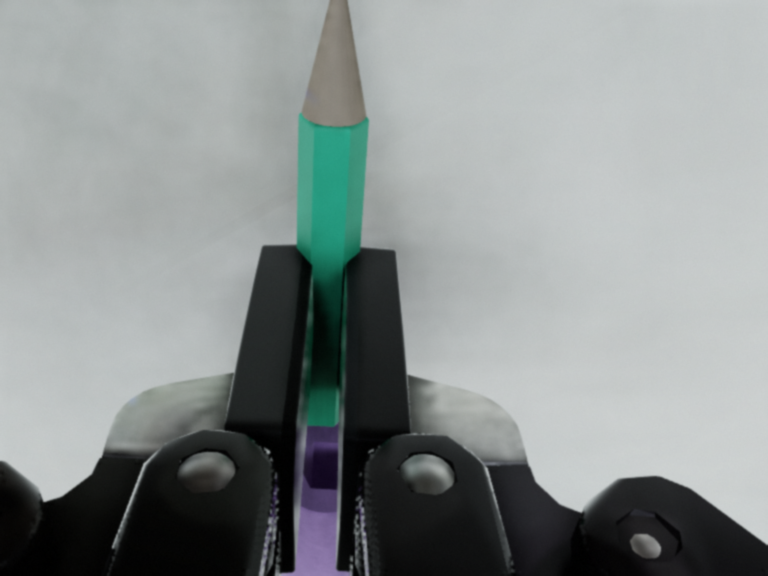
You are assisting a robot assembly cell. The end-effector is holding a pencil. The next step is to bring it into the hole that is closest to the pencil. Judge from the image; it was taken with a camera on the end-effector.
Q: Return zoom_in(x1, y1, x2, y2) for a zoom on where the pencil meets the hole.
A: zoom_in(140, 226, 490, 576)
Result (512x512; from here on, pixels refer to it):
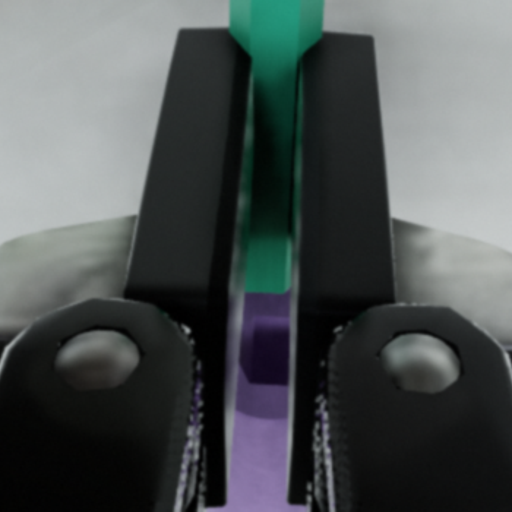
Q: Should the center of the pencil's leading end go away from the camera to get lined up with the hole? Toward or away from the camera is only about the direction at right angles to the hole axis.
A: no
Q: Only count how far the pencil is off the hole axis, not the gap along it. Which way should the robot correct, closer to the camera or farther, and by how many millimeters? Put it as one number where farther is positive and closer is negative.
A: -4.1 mm
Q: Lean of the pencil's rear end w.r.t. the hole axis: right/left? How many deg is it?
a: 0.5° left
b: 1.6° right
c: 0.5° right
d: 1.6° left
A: d
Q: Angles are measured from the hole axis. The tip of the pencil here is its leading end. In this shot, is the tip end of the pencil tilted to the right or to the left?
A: It's tilted to the right.
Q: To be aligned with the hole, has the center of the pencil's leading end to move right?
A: yes
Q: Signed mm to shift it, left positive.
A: -1.5 mm
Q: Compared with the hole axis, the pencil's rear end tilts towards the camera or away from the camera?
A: away
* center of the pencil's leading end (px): (265, 270)
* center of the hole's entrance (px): (273, 350)
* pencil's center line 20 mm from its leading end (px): (272, 115)
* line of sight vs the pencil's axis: 46.7°
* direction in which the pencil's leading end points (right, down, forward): [-0.07, 0.82, 0.57]
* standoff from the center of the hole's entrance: 10.5 mm
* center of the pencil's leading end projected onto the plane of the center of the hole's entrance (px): (262, 315)
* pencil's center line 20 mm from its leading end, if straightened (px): (273, 165)
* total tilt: 18.4°
